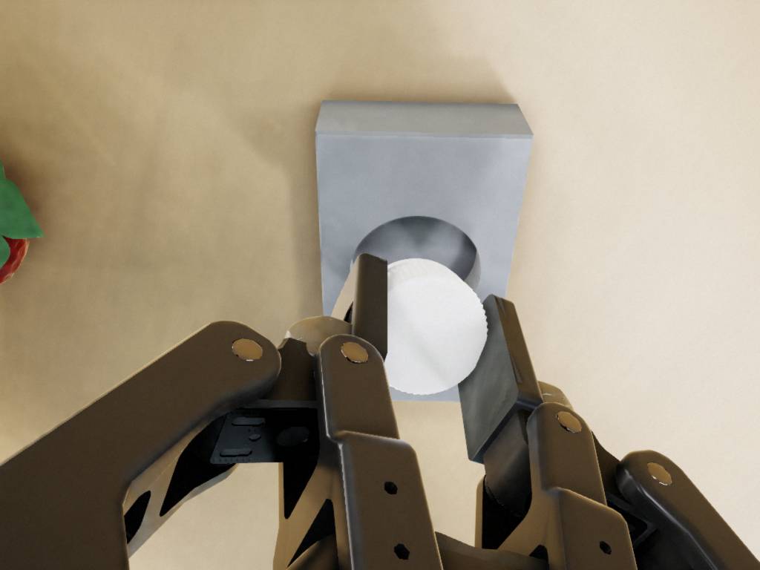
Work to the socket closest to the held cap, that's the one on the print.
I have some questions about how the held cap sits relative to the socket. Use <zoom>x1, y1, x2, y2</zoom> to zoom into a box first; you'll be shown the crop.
<zoom>240, 140, 520, 420</zoom>
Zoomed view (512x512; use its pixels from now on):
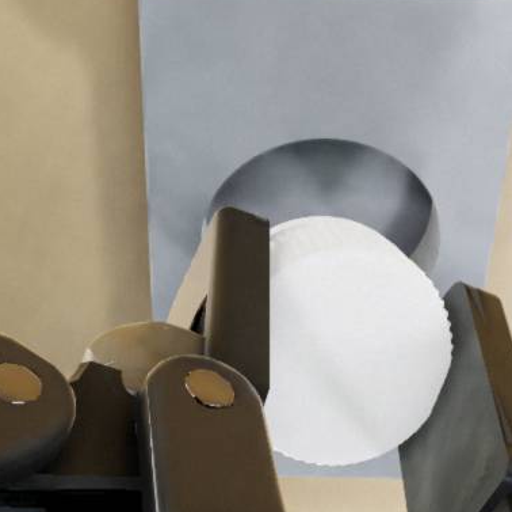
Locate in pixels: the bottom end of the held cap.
[316, 324]
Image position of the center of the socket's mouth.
[320, 243]
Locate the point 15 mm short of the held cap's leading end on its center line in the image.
[339, 354]
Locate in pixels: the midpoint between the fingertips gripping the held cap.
[334, 299]
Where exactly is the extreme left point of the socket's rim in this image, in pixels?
[201, 252]
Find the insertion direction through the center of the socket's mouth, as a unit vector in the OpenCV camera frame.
[0.00, -0.58, 0.81]
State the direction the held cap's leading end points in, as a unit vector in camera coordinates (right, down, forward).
[-0.15, -0.21, 0.97]
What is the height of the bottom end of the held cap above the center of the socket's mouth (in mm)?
15.8 mm
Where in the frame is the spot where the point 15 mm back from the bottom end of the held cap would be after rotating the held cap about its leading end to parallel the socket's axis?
[321, 395]
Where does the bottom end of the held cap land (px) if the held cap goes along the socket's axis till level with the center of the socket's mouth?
[312, 260]
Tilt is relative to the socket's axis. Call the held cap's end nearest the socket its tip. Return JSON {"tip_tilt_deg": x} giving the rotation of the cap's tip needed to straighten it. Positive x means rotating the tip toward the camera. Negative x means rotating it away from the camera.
{"tip_tilt_deg": 22}
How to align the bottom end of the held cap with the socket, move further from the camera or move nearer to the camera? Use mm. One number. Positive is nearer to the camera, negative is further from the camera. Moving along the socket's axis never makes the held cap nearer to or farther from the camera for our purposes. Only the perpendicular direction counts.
2.9
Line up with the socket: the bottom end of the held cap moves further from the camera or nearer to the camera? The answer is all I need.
Nearer
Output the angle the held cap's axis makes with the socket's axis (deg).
24°
